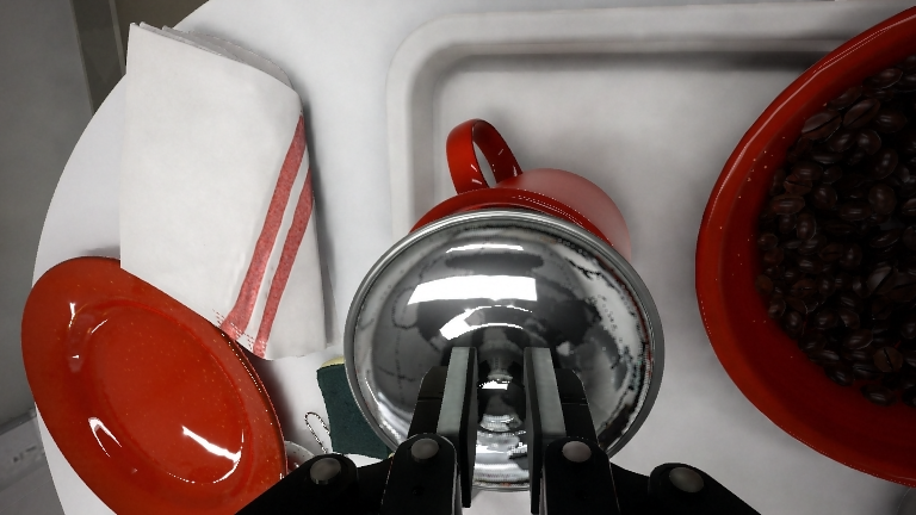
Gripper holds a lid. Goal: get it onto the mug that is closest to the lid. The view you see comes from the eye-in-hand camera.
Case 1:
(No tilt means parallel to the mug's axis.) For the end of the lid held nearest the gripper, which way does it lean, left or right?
right

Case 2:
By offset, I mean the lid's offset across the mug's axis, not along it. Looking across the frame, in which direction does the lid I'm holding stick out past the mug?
To the right.

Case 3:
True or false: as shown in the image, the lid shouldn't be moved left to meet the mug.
False
